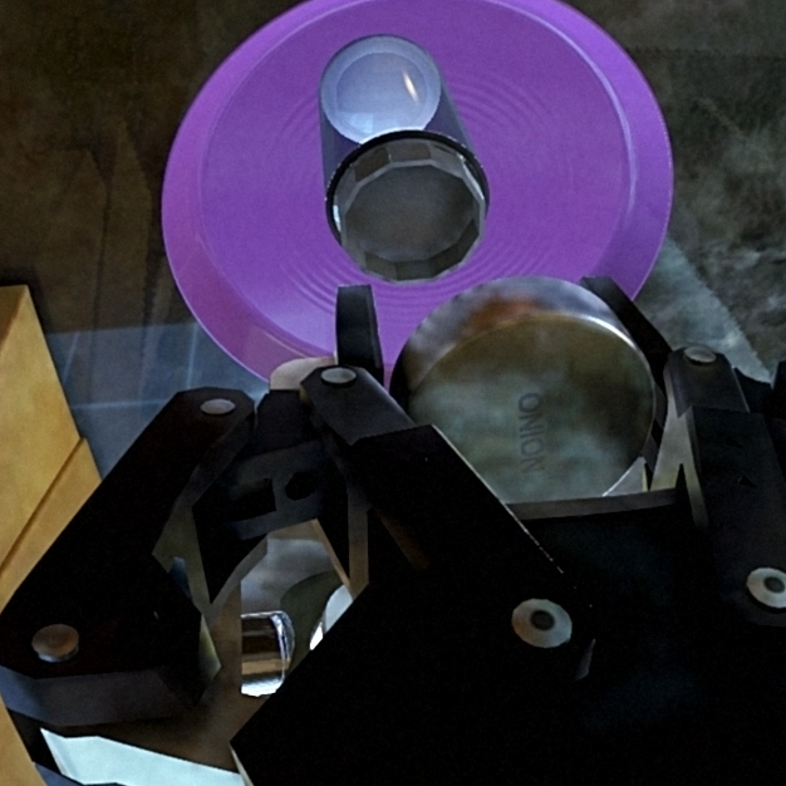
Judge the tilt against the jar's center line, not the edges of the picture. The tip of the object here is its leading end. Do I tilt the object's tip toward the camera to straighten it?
Yes.
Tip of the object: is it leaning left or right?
Left.
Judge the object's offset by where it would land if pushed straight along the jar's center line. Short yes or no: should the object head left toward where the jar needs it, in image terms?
Yes
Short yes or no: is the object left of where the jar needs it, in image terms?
No
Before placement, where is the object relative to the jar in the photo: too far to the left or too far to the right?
It's too far to the right.
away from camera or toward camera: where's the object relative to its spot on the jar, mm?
toward camera, 10 mm
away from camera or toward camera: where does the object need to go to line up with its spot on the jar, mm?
away from camera, 10 mm
